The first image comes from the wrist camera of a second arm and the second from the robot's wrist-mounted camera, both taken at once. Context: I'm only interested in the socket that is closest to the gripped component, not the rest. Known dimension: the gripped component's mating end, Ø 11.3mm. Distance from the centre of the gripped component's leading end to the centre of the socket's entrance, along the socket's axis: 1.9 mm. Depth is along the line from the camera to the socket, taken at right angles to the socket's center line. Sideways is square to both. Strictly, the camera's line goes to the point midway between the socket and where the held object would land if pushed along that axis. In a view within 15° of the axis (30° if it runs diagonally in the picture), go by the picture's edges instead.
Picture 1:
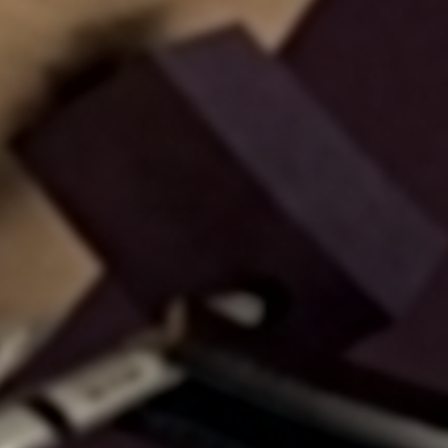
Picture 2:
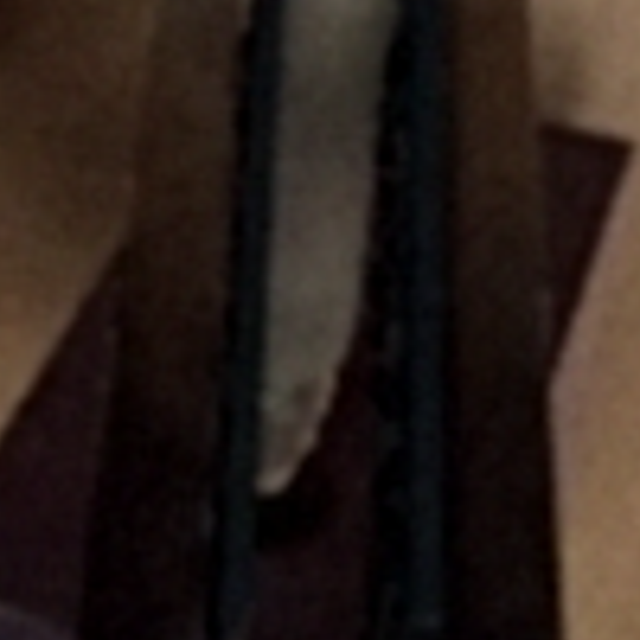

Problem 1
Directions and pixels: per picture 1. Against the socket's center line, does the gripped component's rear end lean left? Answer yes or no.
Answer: yes
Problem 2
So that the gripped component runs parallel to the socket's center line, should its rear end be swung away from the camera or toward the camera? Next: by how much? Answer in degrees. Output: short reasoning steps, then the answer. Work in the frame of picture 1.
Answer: Leading end at (255, 302)
50 mm back along its center line: (163, 356)
If it were straight, that would be at (168, 380)
The difference has a component of 15.2 px toward the camera
At about 4.06 px/mm, that's 15.2 / 4.06 = 3.7 mm
Its rear end leans asin(3.7 / 50) = 4° that way, so its leading end points away from the camera
Answer: 4° away
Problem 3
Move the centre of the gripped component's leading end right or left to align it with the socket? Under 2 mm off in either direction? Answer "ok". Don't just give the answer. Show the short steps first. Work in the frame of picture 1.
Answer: Leading end at (255, 302), socket at (260, 301)
Gap along the axis ≈ 1.9 mm
Pushed straight in, it lands at (258, 300)
Its miss has a component of 2.1 px left
Scale that way ≈ 4.47 px/mm
Offset = 2.1 / 4.47 = 0.5 mm
Answer: ok
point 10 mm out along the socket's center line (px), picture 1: (245, 315)
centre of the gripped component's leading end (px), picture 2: (267, 477)
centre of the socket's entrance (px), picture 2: (267, 494)
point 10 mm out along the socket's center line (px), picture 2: (268, 425)
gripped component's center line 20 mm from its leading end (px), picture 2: (288, 322)
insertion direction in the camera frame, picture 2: [0.02, 0.76, 0.65]
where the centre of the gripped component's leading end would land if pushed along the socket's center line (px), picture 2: (267, 490)
